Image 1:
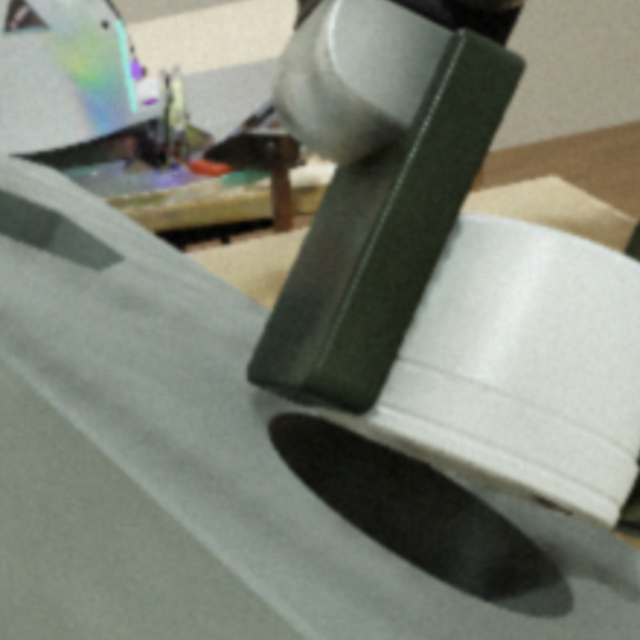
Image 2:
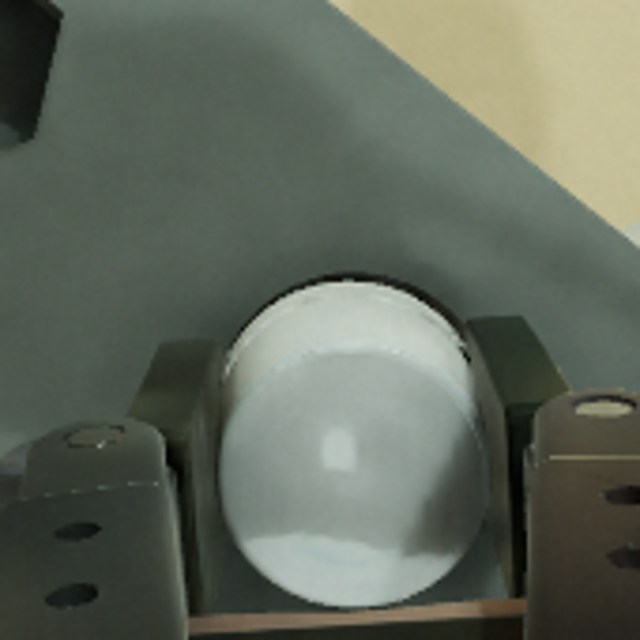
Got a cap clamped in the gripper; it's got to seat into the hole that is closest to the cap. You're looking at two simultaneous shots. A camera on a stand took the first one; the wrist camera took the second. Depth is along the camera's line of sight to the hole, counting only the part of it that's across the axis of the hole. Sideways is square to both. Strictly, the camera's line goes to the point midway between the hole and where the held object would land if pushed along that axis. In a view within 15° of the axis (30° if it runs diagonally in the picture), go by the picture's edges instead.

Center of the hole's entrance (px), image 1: (414, 502)
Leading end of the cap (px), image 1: (446, 464)
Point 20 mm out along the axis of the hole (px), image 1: (520, 347)
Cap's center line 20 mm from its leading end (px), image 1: (522, 295)
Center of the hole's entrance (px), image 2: (353, 414)
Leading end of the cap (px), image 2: (349, 411)
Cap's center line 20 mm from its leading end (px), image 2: (353, 467)
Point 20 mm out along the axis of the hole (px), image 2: (351, 409)
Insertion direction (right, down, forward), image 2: [0.05, 0.20, 0.98]
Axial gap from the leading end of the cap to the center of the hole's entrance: 0.55 cm
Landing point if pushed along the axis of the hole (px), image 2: (349, 413)
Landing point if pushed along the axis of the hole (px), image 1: (419, 504)

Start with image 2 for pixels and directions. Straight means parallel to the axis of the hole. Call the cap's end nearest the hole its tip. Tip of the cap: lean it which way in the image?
Right

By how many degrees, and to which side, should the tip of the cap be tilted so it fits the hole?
2° to the right

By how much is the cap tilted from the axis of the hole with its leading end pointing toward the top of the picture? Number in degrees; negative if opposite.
19
